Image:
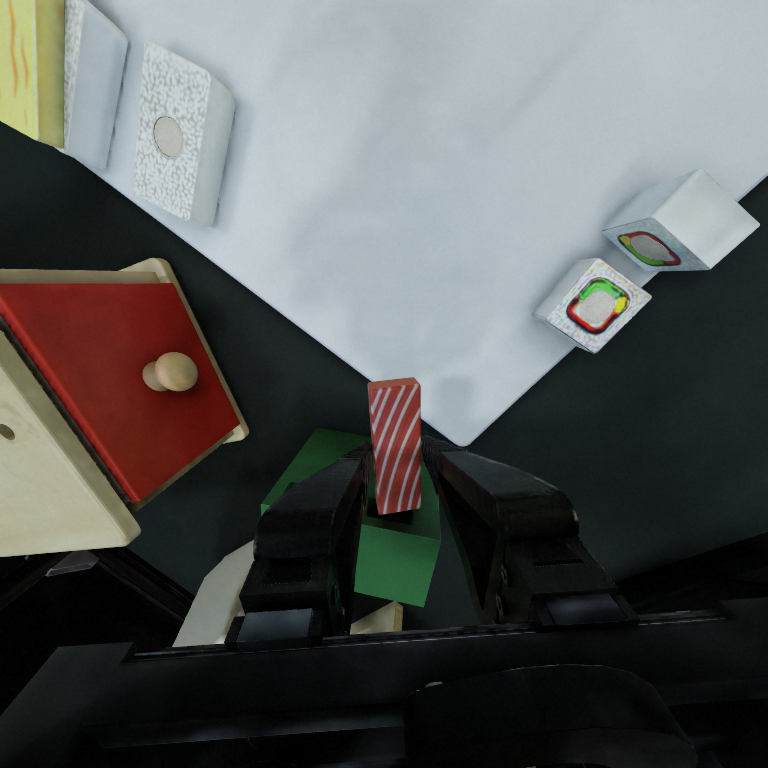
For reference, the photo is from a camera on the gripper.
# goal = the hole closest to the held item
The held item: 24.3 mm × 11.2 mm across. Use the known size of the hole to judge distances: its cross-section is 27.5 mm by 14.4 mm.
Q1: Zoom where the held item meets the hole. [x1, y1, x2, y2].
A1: [280, 350, 520, 590]
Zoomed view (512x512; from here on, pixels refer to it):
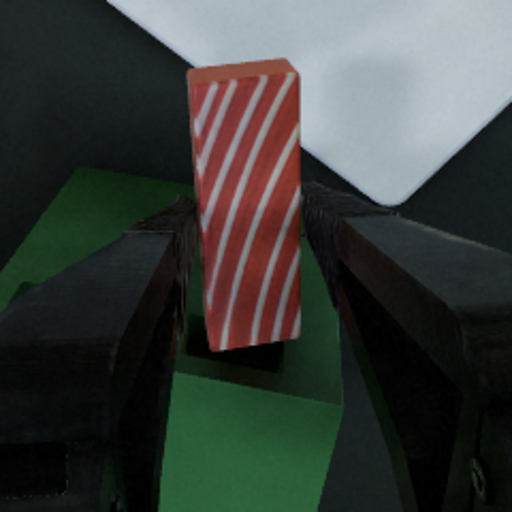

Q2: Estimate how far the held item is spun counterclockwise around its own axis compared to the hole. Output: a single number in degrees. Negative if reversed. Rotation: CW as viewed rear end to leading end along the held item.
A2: 16.9

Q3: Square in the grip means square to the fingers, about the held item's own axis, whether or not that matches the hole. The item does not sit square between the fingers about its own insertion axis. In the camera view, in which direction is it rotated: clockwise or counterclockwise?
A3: Counterclockwise

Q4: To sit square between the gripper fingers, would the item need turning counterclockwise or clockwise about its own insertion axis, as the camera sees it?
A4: Clockwise

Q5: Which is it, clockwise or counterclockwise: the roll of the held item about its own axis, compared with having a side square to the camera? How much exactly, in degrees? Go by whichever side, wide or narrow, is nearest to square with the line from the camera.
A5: Counterclockwise, 10.1°

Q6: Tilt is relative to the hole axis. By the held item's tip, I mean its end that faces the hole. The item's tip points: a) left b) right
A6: b

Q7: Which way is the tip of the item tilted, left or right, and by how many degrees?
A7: Right, 9.5 degrees
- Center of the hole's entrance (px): (234, 342)
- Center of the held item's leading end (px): (251, 330)
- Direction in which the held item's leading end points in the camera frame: [0.05, 0.94, 0.34]
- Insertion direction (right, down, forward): [-0.11, 0.92, 0.37]
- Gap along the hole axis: 4.9 mm
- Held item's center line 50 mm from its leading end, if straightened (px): (279, 170)
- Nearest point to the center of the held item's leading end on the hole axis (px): (236, 328)
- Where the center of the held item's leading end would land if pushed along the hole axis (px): (249, 344)
